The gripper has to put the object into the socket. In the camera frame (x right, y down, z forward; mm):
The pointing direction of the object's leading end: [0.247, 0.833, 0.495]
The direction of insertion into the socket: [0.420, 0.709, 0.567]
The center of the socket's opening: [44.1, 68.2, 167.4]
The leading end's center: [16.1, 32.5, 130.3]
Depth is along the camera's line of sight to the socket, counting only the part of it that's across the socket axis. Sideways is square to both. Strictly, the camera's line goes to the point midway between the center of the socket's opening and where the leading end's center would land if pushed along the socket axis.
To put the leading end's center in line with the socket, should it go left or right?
Right

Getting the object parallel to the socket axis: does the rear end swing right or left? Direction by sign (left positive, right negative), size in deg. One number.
12

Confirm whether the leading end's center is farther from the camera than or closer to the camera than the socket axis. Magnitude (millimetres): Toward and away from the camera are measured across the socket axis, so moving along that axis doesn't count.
5.1 mm closer

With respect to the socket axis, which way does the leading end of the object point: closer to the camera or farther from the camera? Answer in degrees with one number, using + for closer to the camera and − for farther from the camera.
4
